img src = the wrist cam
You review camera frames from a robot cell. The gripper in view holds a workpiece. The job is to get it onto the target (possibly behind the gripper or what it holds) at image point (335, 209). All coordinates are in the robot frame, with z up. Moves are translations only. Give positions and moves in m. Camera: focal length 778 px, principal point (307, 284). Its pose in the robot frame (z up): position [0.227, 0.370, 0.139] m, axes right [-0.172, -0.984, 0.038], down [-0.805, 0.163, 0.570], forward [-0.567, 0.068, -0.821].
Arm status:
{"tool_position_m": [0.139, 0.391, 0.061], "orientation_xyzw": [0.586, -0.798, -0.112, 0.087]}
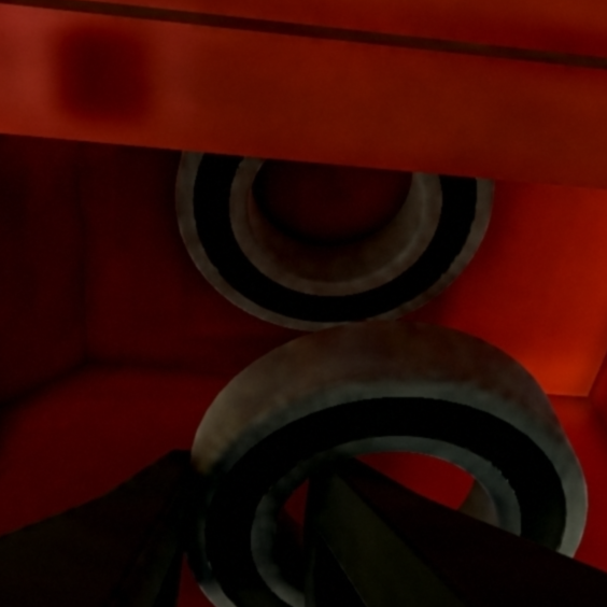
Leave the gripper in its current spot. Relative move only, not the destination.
[0.000, 0.000, 0.000]
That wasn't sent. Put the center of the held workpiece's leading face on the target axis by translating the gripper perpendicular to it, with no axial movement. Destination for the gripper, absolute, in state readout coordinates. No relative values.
[0.163, 0.391, 0.061]
